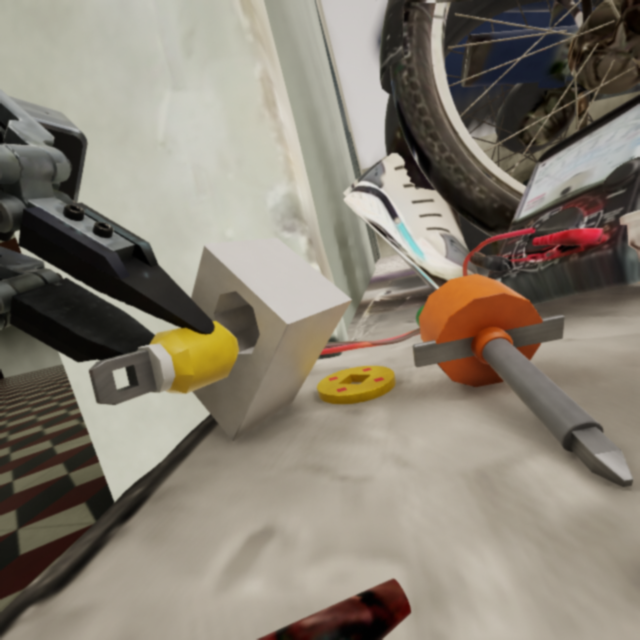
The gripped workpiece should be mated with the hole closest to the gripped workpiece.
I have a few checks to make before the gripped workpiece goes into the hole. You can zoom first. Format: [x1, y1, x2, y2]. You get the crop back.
[60, 140, 410, 490]
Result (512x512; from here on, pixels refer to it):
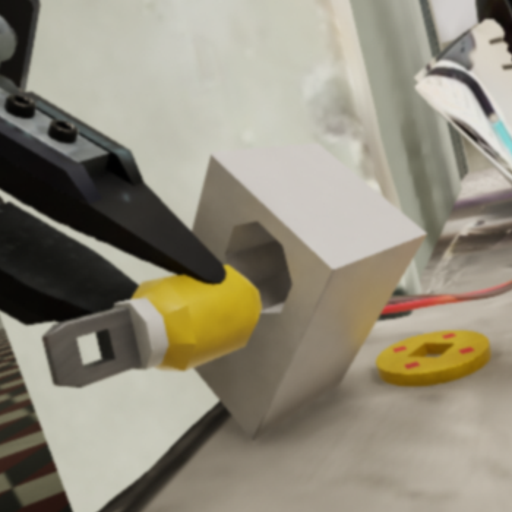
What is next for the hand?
Swing the gripped workpiece's rear end 2.9° down in the image and 5.9° away from the camera, pivoting on its leading end. Move the gripped workpiece 7 mm up in the image and 4 mm away from the camera. Then guide it straight in.
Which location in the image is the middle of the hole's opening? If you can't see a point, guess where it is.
x=256, y=268
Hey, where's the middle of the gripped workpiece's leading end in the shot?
x=246, y=300
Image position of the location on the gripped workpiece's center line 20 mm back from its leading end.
x=179, y=321
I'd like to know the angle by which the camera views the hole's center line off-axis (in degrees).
53.0°
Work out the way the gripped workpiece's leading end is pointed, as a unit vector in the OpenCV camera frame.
[0.53, -0.17, 0.83]
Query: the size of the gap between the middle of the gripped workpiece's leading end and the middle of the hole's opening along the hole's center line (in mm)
9 mm
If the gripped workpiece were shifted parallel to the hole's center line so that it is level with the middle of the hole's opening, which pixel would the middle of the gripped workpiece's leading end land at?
x=274, y=289
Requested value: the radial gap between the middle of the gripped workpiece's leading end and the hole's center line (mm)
8 mm
